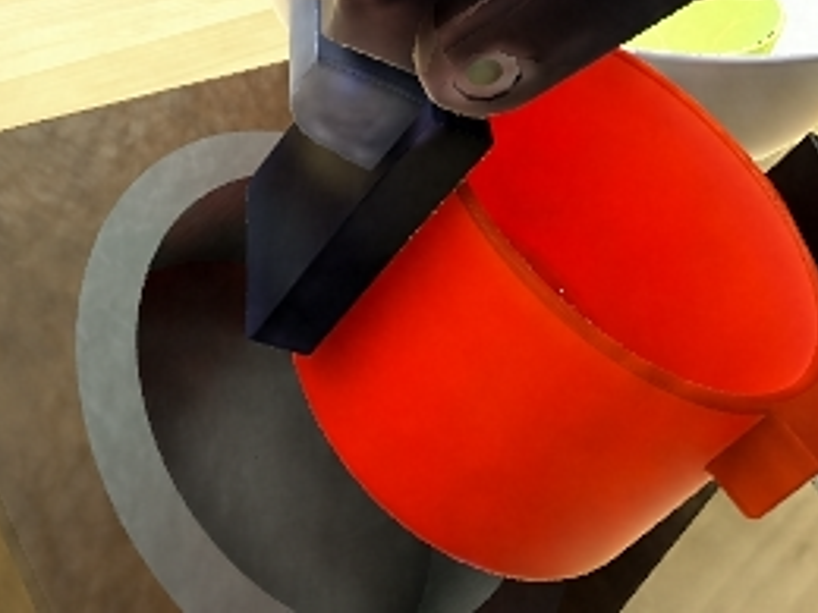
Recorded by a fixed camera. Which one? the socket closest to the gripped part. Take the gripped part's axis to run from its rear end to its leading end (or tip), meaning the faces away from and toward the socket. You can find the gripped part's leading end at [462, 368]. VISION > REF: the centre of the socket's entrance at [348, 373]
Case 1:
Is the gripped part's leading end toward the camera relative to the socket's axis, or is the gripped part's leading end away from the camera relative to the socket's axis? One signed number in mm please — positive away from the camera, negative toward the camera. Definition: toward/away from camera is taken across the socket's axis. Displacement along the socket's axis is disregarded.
12.0
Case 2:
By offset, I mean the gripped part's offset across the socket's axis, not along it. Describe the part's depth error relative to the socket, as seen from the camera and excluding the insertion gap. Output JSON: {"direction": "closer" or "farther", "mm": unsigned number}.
{"direction": "farther", "mm": 12.0}
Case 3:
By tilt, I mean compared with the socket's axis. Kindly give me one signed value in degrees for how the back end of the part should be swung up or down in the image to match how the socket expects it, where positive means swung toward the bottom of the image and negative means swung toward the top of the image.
+5.5°
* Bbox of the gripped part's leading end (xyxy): [281, 201, 631, 586]
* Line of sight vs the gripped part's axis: 49.0°
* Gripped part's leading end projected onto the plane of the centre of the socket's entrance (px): [445, 383]
